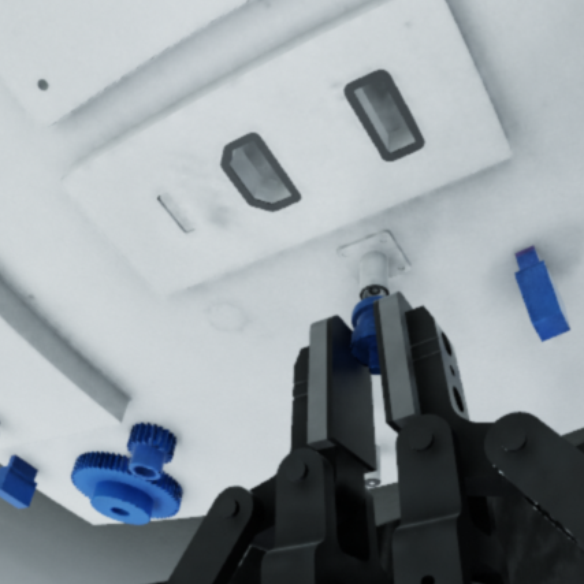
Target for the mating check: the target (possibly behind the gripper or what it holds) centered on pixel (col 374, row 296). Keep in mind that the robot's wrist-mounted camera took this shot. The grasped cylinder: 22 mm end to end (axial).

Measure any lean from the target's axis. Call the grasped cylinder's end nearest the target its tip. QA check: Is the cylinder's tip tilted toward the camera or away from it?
The tip is tilted 6° away from the camera.
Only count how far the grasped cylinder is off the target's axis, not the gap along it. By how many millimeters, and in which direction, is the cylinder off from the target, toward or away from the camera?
3.0 mm away from the camera
